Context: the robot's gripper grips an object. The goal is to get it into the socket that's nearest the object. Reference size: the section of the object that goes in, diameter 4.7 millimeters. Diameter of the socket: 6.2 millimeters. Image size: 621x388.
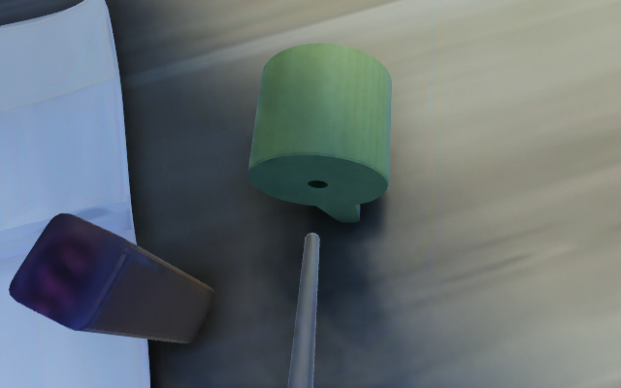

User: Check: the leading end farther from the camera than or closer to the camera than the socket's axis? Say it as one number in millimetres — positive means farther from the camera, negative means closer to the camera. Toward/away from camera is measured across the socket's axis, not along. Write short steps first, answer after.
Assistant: Leading end at (312, 233), socket at (317, 184)
Gap along the axis ≈ 18.0 mm
Pushed straight in, it lands at (317, 172)
Its miss has a component of 11.6 px closer to the camera
Scale that way ≈ 1.26 px/mm
Offset = 11.6 / 1.26 = 9.2 mm
=> -9.2
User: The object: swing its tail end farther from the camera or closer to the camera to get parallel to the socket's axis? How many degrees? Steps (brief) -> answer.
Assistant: If it were straight, the object would be seen about 75° from end-on
It's seen about 65° from end-on
Its tail end leans 75 - 65 = 10° closer to the camera, so its leading end points farther from the camera
=> 10° farther
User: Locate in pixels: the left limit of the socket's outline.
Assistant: (307, 183)
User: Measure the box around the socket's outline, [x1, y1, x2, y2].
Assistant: [307, 180, 328, 188]
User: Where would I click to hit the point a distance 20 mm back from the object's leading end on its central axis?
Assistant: (307, 305)
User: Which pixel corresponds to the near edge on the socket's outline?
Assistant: (318, 180)
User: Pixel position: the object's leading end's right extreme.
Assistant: (320, 234)
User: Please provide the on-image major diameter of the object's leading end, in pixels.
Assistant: 15
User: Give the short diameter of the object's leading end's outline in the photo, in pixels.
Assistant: 6
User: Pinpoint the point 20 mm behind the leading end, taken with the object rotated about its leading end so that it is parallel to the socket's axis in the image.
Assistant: (306, 308)
